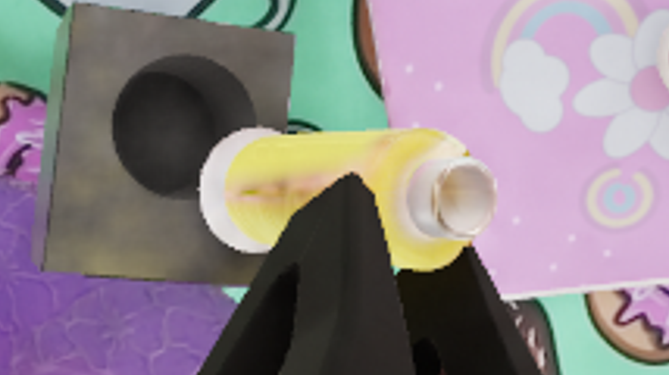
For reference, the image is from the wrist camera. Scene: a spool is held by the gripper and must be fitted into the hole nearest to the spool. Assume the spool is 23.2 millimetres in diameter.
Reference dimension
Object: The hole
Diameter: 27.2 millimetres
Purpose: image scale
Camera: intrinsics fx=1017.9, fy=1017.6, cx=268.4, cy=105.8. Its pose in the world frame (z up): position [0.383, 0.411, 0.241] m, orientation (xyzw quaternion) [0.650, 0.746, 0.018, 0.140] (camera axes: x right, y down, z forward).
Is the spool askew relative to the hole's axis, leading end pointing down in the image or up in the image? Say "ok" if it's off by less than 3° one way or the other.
ok
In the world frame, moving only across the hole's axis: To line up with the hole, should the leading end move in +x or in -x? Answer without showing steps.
-x
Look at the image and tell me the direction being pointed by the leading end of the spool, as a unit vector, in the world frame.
[0.31, -0.56, -0.77]
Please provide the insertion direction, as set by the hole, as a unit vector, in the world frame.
[0.31, -0.41, -0.86]
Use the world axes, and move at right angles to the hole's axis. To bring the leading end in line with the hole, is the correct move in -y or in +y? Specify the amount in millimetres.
13 mm -y
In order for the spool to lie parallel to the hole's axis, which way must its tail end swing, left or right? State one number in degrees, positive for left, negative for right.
10
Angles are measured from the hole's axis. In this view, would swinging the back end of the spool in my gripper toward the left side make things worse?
No
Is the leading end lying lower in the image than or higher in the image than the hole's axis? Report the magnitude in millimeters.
12 mm lower
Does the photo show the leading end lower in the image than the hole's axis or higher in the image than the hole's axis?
lower
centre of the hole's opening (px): [185, 126]
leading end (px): [256, 189]
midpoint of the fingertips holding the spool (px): [383, 225]
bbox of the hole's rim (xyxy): [111, 54, 257, 199]
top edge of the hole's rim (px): [186, 53]
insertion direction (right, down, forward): [-0.28, 0.06, 0.96]
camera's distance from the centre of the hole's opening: 18.9 cm
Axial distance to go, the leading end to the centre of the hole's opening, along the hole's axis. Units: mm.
Hard to tell from nearly end-on: about 0 to 6 mm. A look from the side would help.
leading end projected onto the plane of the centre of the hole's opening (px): [251, 189]
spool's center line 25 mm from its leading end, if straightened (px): [297, 192]
